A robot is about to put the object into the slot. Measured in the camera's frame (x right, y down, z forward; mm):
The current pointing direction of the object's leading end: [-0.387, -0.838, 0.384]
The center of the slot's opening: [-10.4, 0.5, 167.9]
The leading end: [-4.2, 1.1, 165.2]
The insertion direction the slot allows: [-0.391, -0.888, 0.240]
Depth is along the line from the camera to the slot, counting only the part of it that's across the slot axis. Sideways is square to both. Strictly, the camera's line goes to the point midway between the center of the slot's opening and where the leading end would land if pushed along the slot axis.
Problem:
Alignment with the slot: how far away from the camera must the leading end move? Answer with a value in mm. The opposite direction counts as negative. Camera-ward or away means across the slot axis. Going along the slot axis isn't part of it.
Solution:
+2.1
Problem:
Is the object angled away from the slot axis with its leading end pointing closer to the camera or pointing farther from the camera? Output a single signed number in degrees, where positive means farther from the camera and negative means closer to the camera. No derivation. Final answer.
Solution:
+9
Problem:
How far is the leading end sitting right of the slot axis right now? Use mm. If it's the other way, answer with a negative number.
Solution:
+5.4
